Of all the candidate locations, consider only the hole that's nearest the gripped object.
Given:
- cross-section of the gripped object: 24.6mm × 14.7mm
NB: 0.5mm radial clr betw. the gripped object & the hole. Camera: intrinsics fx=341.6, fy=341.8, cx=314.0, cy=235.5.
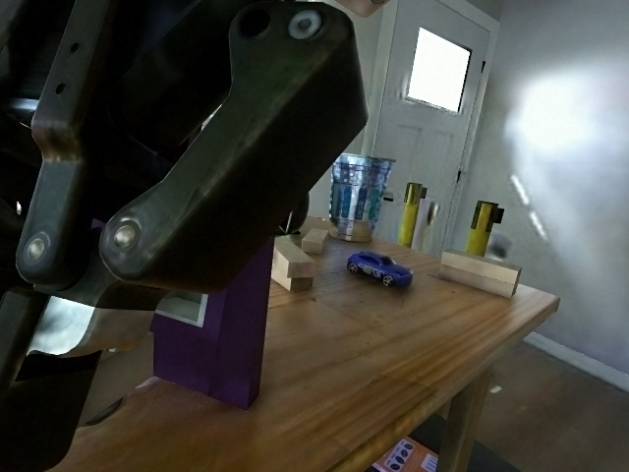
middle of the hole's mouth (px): (172, 292)
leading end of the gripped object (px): (123, 343)
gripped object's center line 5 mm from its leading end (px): (109, 351)
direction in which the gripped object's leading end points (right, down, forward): [0.33, -0.16, 0.93]
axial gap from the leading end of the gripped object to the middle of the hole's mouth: 18 mm
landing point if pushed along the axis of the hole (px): (163, 330)
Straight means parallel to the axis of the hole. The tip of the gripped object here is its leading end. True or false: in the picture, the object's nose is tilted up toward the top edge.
True
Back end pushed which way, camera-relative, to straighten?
Toward the camera.
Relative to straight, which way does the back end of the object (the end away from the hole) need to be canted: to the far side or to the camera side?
Camera side
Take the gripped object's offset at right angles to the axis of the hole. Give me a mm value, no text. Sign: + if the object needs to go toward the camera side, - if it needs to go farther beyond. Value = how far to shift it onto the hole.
7
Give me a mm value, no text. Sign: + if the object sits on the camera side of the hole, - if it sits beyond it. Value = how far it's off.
-7
